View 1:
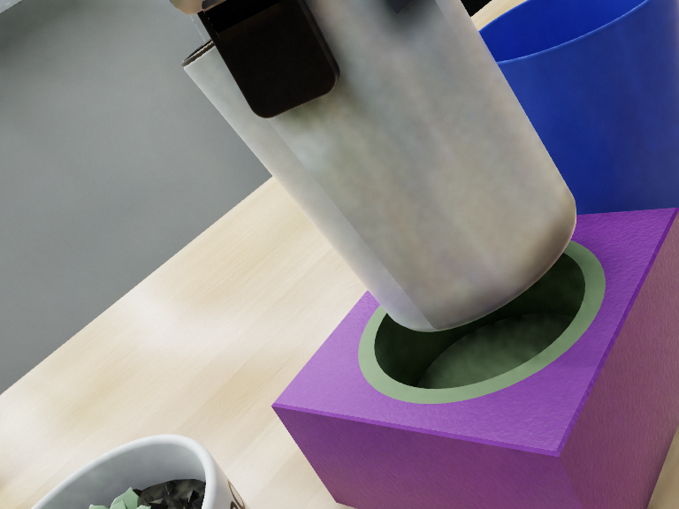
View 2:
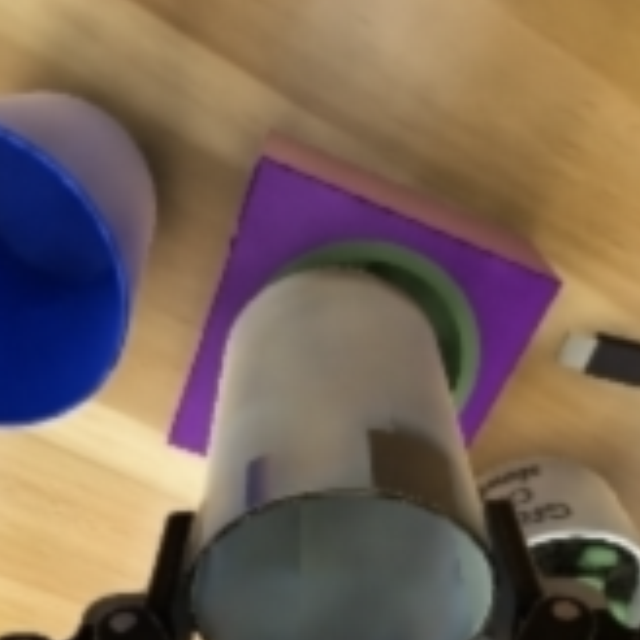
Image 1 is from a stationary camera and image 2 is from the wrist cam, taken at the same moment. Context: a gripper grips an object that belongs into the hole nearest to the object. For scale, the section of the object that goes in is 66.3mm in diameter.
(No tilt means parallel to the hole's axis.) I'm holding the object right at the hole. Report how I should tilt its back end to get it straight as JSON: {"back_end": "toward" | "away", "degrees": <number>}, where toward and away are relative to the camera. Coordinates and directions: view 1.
{"back_end": "toward", "degrees": 2.9}

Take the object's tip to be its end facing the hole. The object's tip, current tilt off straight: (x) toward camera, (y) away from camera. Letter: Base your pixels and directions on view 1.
x

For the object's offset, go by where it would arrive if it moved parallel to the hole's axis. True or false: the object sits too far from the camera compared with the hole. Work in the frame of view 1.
True

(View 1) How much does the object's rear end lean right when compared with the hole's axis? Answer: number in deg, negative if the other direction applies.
-9.3

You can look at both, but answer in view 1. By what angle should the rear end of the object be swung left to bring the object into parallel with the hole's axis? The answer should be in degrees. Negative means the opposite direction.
-9.3
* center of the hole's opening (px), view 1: (474, 310)
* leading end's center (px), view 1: (482, 261)
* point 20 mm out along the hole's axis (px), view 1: (449, 257)
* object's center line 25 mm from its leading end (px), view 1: (438, 198)
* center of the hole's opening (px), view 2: (358, 364)
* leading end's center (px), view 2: (330, 361)
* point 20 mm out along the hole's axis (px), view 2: (361, 391)
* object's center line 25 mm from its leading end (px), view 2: (333, 409)
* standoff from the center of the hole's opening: 11 mm
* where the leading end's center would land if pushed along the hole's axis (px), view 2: (330, 347)
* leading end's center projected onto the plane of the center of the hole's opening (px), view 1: (494, 288)
